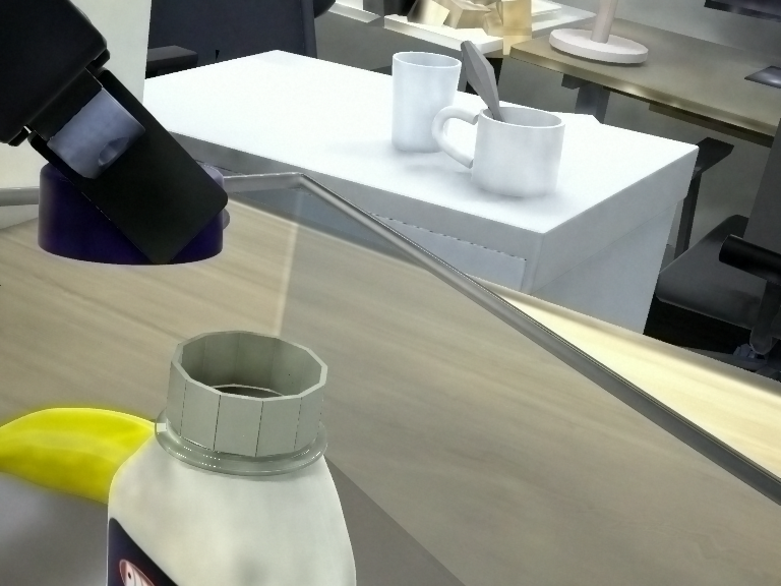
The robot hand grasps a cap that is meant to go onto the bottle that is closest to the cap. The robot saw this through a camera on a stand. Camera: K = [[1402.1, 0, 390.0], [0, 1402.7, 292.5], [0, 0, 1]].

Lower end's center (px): (130, 245)
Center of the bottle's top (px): (251, 363)
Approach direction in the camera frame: [-0.15, 0.91, 0.38]
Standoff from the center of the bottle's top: 22 mm
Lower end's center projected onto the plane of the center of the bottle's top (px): (123, 332)
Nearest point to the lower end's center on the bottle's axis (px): (262, 275)

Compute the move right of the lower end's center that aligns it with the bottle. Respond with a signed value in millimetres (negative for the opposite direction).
30

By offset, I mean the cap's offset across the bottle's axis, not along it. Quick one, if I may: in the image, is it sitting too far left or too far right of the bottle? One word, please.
left

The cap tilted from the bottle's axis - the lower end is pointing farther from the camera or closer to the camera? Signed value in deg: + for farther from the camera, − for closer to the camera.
-9

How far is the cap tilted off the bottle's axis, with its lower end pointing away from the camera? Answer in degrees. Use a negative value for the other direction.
-9

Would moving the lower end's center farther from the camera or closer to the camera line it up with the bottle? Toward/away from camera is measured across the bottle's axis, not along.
Closer

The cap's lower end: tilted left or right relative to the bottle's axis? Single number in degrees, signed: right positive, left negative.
3

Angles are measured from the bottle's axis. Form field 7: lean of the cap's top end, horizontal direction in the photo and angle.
Left, 3°
